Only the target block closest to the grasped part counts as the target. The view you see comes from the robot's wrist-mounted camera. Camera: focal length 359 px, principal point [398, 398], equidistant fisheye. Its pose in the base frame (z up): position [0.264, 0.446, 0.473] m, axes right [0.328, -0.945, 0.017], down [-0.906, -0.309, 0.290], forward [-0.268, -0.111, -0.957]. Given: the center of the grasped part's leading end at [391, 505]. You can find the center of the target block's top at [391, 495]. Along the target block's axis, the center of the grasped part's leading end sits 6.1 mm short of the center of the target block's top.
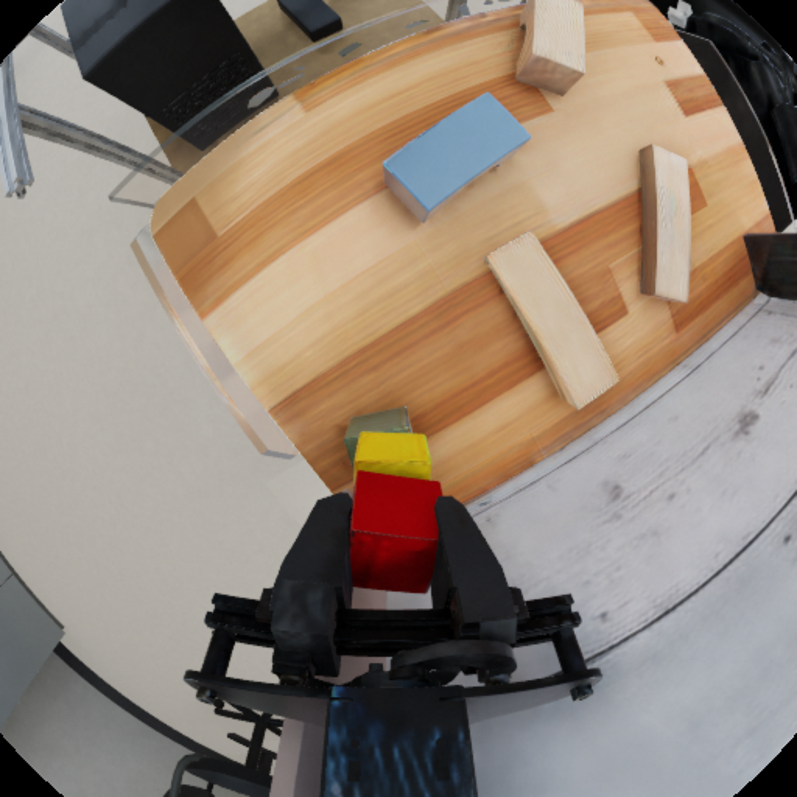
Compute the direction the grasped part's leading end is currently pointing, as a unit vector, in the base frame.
[0.13, 0.05, -0.99]
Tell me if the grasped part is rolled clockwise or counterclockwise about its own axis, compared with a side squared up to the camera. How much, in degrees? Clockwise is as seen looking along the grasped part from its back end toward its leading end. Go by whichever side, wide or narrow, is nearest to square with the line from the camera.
11.0° clockwise
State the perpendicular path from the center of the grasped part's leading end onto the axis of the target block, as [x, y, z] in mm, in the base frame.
[0.3, 0.1, 0.0]
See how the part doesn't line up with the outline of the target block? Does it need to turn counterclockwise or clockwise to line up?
counterclockwise
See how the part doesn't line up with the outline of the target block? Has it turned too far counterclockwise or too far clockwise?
clockwise
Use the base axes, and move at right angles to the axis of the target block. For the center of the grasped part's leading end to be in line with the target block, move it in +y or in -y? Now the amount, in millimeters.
0.1 mm +y
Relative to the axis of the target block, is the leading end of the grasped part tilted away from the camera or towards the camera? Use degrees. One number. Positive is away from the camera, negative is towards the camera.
-8.1
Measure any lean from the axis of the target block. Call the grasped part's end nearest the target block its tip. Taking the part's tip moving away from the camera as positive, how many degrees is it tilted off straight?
-8.1°
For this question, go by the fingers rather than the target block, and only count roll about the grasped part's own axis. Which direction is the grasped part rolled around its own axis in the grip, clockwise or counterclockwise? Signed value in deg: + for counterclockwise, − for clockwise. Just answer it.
-9.6
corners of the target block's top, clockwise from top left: [353, 460], [433, 462], [426, 526], [354, 524]
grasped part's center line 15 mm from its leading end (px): [392, 534]
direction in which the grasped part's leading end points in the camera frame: [-0.02, -0.42, 0.91]
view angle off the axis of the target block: 32.4°
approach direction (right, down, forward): [-0.02, -0.29, 0.96]
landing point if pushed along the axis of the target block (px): [391, 496]
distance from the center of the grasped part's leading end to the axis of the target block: 0.3 mm
